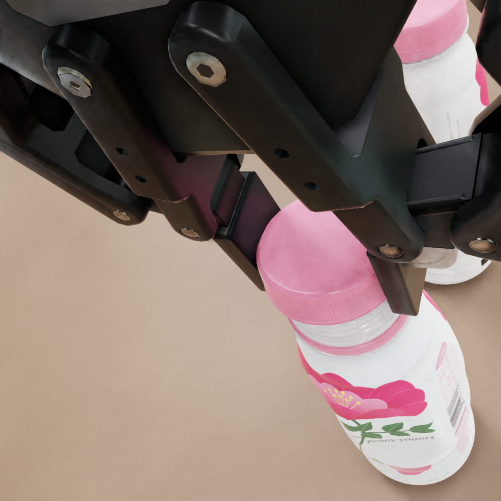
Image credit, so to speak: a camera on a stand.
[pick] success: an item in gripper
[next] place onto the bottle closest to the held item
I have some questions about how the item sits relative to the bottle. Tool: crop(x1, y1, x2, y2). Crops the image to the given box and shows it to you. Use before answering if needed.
crop(220, 130, 460, 370)
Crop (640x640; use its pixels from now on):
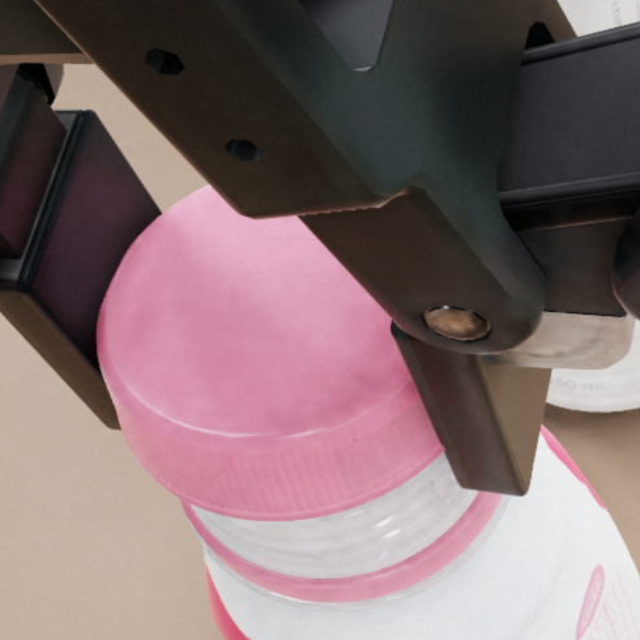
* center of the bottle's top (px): (309, 382)
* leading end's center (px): (296, 359)
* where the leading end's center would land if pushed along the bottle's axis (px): (308, 382)

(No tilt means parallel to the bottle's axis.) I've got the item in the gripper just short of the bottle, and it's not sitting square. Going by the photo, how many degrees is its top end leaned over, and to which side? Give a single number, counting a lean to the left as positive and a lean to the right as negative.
-4°

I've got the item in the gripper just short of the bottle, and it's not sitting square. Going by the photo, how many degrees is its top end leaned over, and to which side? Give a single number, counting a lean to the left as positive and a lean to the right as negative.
-4°

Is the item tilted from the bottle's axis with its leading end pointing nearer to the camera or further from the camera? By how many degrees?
7° nearer

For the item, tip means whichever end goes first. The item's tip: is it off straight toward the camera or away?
Toward, by 7°.
